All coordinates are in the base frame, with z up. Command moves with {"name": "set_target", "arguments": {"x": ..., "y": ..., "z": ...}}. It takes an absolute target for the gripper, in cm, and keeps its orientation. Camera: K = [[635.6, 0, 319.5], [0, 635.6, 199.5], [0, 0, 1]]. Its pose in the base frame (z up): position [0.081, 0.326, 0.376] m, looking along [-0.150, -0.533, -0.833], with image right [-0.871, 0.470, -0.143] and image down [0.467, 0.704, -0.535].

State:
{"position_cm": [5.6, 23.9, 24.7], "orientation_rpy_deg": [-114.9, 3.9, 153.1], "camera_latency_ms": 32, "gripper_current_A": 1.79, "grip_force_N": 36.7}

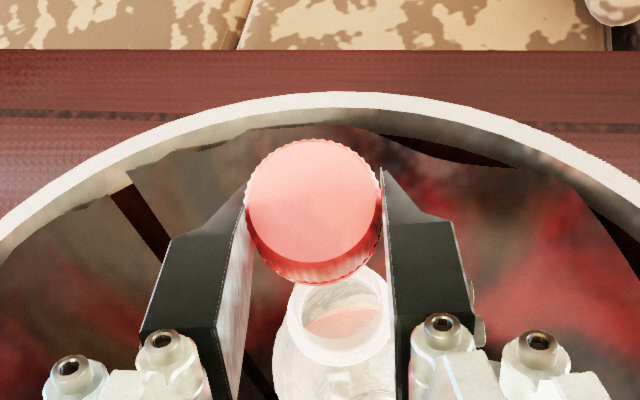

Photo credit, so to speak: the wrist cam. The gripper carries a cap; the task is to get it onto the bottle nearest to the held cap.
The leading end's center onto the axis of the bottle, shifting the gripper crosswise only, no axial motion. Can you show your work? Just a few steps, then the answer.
Now at [5.6, 23.9, 24.7]
Move by [0.2, 0.4, 0.0]
x: 5.6 + 0.2 = 5.8
y: 23.9 + 0.4 = 24.3
z: 24.7 + 0.0 = 24.7
Final answer: {"name": "set_target", "arguments": {"x": 5.8, "y": 24.3, "z": 24.7}}
